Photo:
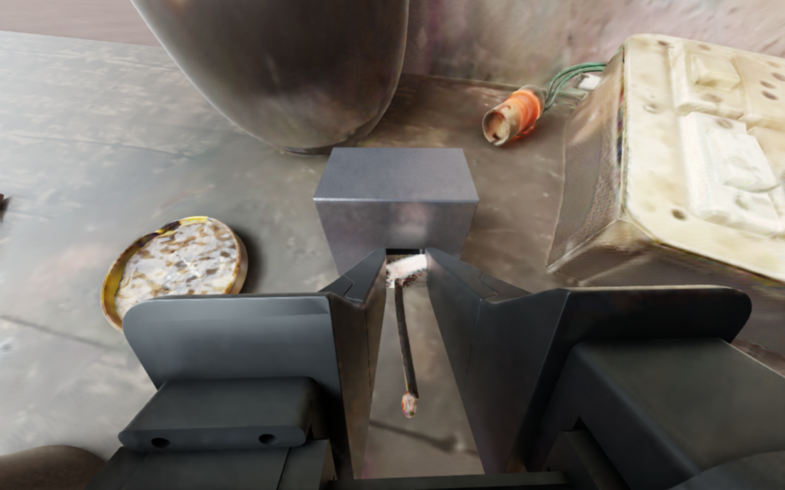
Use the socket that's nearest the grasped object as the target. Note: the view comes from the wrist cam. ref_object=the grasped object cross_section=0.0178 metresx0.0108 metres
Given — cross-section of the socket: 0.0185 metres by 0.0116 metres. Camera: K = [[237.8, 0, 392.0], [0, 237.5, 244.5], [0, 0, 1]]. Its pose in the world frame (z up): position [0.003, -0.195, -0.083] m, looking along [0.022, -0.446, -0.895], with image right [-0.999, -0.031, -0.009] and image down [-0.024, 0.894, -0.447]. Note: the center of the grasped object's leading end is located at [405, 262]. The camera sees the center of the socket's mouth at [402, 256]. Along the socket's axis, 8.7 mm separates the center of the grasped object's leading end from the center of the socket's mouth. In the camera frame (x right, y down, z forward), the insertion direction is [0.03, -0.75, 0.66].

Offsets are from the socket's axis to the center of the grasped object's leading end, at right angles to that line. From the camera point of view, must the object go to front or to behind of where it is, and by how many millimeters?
To behind, 6.4 mm
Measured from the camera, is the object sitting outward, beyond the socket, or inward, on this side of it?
Inward
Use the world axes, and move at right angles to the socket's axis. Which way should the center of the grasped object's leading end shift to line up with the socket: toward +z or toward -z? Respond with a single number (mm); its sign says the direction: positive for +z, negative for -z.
-6.2
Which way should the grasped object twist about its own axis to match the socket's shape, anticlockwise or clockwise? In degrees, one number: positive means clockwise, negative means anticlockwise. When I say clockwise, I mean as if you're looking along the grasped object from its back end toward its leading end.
3
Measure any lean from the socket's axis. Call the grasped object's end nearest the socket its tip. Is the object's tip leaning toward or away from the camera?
It's leaning away from the camera.
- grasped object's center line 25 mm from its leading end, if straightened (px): [406, 314]
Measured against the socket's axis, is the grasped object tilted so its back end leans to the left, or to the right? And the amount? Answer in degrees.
1 deg right
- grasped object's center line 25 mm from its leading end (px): [407, 311]
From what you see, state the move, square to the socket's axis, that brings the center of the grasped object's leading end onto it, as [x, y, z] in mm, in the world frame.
[1.2, 1.6, -6.2]
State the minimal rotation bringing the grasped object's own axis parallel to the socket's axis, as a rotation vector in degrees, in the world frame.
[-5, 0, -1]
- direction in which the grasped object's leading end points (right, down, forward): [0.02, -0.70, 0.72]
